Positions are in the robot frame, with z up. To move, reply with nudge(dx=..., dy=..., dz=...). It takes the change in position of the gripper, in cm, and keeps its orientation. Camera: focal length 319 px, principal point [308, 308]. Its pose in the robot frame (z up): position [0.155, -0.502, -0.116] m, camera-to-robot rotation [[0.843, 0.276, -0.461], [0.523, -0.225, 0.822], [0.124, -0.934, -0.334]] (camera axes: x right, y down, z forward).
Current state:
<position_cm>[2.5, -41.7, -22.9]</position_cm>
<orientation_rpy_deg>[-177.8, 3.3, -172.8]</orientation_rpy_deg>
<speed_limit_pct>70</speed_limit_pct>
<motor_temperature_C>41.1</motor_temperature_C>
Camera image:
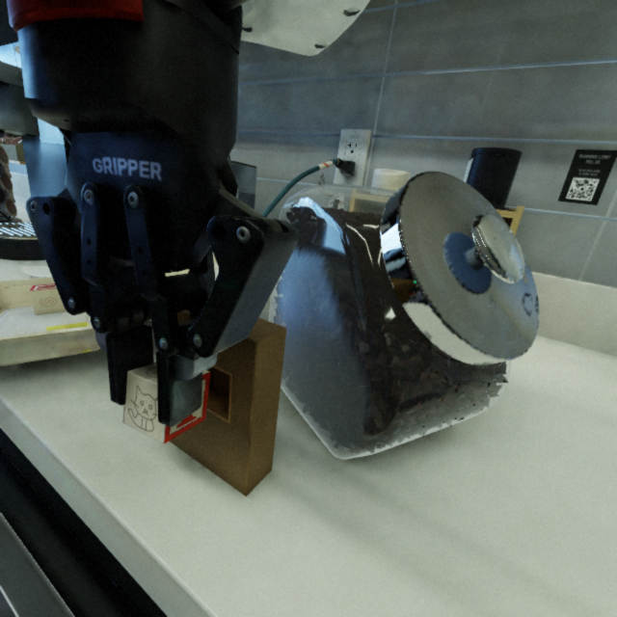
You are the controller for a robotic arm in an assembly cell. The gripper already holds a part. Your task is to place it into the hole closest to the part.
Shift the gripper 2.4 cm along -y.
nudge(dx=0.0, dy=-2.4, dz=0.0)
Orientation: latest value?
[-177.8, 3.3, -172.8]
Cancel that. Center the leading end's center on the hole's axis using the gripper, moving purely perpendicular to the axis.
nudge(dx=0.7, dy=0.0, dz=-0.3)
